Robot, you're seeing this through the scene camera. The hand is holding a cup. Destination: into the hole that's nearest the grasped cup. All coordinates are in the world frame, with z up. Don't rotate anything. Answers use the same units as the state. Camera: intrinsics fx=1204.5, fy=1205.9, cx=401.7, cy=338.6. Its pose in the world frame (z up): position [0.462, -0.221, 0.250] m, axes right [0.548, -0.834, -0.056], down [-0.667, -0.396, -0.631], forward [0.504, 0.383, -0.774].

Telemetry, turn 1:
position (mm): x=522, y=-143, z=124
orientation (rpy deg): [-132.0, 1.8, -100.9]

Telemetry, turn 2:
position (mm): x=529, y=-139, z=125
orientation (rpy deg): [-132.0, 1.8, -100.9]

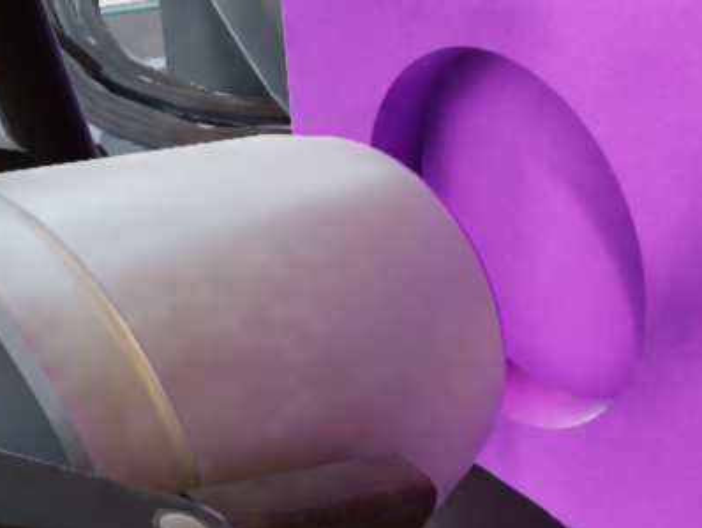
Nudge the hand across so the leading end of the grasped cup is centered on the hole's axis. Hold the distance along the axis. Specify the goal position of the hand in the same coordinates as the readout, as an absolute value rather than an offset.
x=530, y=-139, z=128

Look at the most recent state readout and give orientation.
[-132.0, 1.8, -100.9]
